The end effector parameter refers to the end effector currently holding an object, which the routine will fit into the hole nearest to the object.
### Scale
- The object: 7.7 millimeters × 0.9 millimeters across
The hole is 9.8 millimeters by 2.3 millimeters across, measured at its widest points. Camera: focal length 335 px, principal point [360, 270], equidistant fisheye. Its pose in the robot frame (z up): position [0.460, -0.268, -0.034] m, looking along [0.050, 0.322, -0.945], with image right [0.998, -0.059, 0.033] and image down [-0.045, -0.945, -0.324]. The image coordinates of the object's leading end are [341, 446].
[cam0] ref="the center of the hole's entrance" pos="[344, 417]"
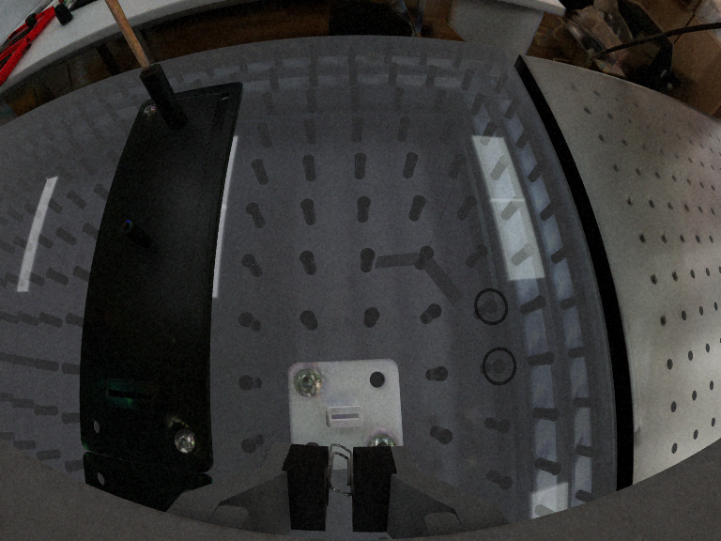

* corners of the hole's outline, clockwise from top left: [329, 414], [358, 413], [359, 419], [330, 421]
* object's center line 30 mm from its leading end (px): [338, 484]
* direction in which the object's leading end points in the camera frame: [-0.03, 0.20, 0.98]
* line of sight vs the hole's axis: 6°

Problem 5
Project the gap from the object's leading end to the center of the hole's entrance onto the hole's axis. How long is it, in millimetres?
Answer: Can't tell exactly from nearly end-on: probably 0 to 12 mm. A side view would settle it.
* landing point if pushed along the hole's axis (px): [342, 443]

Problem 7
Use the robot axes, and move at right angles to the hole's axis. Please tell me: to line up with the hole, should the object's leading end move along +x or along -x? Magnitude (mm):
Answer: +x, 1.3 mm

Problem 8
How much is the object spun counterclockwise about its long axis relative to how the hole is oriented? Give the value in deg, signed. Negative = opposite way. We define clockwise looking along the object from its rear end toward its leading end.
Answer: -30

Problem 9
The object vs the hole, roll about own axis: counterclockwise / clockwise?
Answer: clockwise

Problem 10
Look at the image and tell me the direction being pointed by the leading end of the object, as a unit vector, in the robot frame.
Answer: [0.01, 0.13, -0.99]

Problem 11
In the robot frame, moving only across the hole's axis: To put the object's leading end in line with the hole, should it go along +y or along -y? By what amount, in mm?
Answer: +y, 9.0 mm

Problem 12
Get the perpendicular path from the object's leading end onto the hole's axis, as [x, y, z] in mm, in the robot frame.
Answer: [1.3, 9.0, 0.0]

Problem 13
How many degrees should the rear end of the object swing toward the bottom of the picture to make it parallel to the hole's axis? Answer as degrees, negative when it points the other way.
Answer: -7

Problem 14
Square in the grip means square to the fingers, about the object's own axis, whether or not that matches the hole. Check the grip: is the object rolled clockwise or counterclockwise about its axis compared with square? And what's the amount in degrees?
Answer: clockwise, 25°

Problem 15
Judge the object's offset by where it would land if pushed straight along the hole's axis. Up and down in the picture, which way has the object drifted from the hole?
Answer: Down

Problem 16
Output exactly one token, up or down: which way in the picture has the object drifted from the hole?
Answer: down

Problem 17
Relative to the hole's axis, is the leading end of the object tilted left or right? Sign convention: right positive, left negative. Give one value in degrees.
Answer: 0
